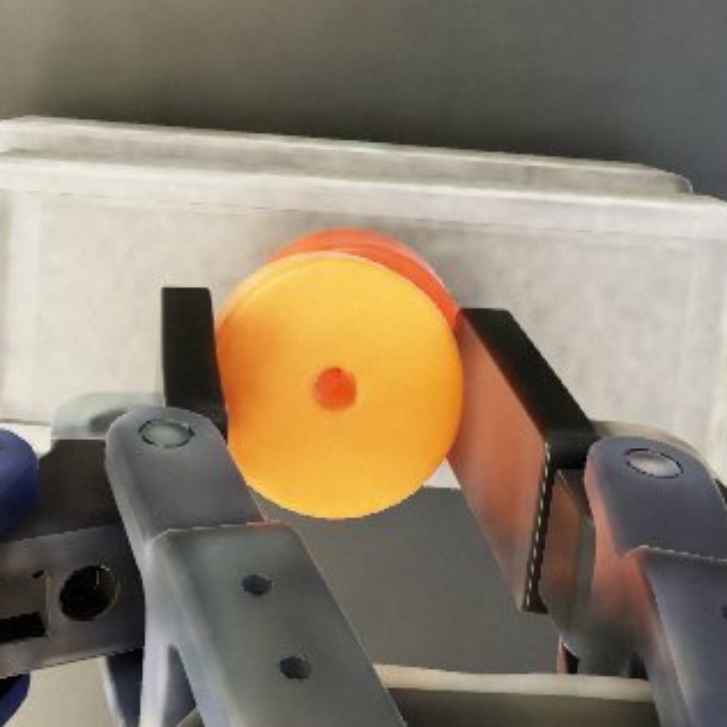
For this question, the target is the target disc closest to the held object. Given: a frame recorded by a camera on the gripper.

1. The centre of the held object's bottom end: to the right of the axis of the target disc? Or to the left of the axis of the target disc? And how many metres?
0.0045 m left

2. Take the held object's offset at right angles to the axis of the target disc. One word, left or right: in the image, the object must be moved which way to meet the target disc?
right

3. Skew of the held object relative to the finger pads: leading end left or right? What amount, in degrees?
0°

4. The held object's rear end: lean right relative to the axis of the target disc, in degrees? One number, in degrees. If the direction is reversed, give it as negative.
7

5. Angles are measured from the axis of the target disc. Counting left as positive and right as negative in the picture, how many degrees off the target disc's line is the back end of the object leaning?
-7°

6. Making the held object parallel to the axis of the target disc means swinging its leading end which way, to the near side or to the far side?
Near side

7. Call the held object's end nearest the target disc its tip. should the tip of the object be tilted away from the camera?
no

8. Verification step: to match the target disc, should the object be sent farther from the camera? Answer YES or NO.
YES

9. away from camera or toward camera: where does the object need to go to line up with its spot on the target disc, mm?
away from camera, 2.4 mm
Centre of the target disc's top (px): (351, 357)
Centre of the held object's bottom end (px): (322, 372)
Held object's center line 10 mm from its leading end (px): (334, 386)
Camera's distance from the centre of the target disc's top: 18.9 cm
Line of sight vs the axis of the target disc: 19°

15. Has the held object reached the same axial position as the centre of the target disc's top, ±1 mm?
No
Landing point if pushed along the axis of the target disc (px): (318, 347)
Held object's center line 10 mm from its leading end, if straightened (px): (327, 399)
